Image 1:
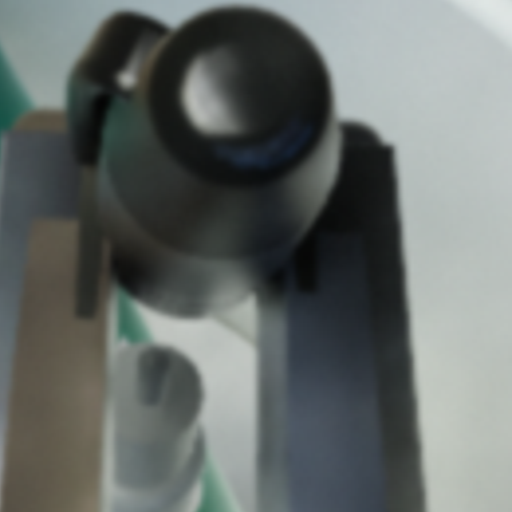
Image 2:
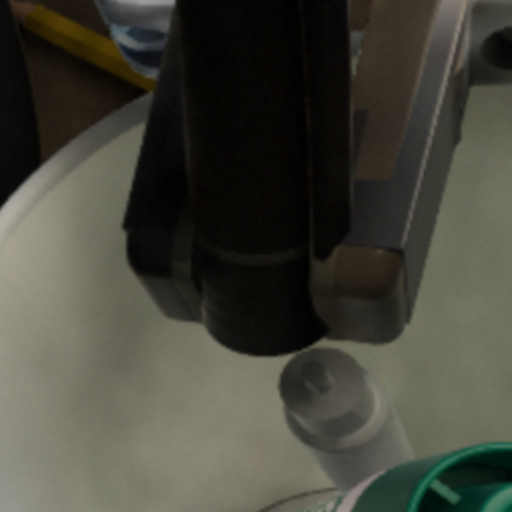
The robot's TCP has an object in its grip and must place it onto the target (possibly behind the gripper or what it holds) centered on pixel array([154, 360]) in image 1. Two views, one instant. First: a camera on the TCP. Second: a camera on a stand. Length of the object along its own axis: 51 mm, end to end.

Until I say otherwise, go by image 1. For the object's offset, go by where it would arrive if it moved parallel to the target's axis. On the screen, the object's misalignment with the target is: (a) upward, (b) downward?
(a) upward

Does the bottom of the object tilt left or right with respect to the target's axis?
right

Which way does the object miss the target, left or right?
right

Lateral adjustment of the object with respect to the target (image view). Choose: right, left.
Left

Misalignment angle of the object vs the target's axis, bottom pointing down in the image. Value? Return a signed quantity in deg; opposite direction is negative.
-7.2
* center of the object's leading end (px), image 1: (190, 228)
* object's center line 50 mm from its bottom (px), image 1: (238, 87)
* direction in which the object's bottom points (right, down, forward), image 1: [-0.06, 0.17, 0.98]
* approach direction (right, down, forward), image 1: [-0.09, 0.29, 0.95]
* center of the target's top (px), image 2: (312, 366)
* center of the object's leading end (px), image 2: (269, 309)
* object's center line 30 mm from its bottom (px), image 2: (257, 68)
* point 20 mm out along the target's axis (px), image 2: (298, 262)
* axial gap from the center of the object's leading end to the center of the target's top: 19.9 mm
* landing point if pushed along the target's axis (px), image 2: (286, 408)
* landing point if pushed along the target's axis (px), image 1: (173, 286)
